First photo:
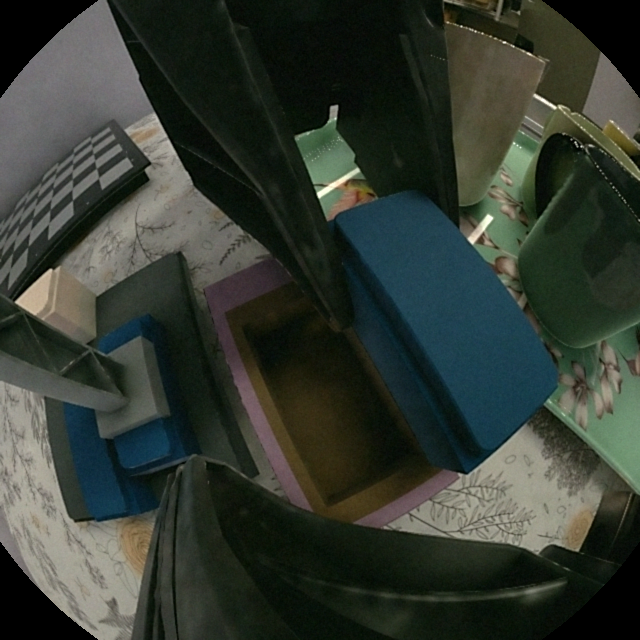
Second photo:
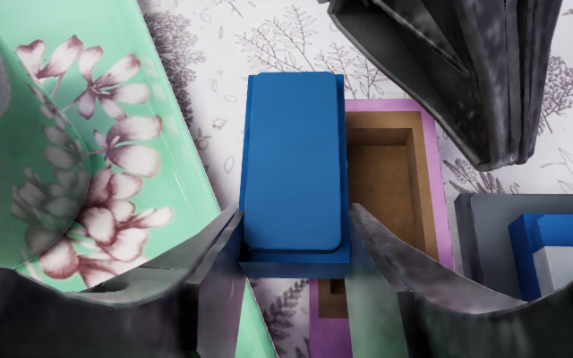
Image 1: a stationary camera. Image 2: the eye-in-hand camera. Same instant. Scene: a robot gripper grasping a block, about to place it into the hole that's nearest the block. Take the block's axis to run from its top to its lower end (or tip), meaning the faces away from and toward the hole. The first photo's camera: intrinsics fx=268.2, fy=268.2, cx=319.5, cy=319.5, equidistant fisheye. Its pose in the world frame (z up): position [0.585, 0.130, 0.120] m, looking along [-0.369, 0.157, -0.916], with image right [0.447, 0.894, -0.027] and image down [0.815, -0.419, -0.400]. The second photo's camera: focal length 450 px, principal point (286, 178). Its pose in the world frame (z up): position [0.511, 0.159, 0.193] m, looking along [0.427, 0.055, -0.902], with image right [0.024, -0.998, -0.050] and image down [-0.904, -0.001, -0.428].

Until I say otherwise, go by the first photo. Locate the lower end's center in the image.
(420, 334)

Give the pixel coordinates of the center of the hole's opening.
(327, 391)

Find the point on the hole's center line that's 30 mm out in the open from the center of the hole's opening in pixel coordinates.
(328, 369)

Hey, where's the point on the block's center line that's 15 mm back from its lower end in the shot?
(440, 311)

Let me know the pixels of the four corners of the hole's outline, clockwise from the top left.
(241, 326), (327, 286), (424, 454), (327, 508)

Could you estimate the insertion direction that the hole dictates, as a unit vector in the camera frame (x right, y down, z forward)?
[0.03, 0.40, 0.92]

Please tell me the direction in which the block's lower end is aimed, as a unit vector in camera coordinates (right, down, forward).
[0.03, 0.40, 0.92]

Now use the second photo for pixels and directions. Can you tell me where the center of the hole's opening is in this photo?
(374, 204)

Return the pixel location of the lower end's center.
(295, 185)

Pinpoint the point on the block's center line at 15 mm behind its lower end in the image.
(294, 165)

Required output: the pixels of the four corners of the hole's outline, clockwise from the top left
(327, 128), (412, 128), (430, 295), (330, 293)

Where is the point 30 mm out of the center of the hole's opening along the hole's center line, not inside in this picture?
(386, 167)

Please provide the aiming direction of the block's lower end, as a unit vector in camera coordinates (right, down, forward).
[0.04, 0.42, 0.90]

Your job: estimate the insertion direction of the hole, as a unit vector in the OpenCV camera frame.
[0.05, 0.43, 0.90]

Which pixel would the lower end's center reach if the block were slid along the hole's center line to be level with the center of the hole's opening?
(297, 202)

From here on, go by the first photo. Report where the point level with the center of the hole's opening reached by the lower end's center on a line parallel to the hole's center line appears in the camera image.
(405, 351)

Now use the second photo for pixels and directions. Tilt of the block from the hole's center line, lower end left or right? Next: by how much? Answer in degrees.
0.3° left

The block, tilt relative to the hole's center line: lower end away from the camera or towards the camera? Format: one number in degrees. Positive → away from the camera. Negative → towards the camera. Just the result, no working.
+0.2

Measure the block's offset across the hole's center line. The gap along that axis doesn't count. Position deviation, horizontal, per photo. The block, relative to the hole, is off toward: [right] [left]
Left

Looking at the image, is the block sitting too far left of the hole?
Yes
